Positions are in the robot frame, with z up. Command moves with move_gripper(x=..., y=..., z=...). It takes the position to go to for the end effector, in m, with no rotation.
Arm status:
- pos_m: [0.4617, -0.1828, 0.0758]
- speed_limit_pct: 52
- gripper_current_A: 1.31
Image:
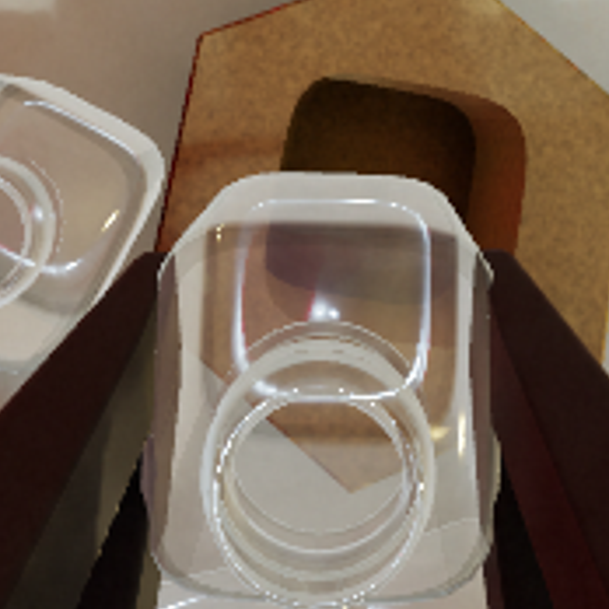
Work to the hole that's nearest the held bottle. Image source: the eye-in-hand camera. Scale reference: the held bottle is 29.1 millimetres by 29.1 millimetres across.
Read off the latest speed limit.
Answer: 52%

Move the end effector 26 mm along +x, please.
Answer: move_gripper(x=0.4877, y=-0.1828, z=0.0758)
